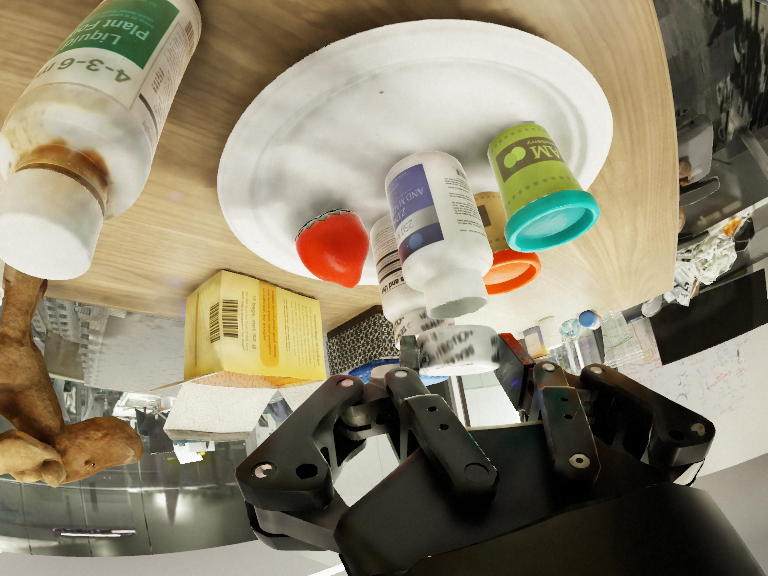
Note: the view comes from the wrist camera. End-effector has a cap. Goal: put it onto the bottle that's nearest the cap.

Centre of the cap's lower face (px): (456, 334)
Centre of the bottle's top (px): (458, 308)
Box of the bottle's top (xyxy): [427, 296, 489, 319]
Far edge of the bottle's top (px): (460, 316)
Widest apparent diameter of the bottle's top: 64 px
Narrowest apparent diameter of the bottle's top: 18 px
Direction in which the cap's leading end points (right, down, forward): [-0.01, -0.93, 0.35]
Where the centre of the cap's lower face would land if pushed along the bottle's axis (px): (451, 311)
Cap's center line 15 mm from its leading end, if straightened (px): (463, 364)

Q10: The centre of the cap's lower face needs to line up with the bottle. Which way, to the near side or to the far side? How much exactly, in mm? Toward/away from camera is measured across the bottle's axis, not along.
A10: Near side, 1.6 mm

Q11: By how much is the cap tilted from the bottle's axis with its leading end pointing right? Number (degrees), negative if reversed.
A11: 8.5

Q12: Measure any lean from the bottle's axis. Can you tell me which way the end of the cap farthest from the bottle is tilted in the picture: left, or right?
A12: Left
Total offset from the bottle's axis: 3.9 mm
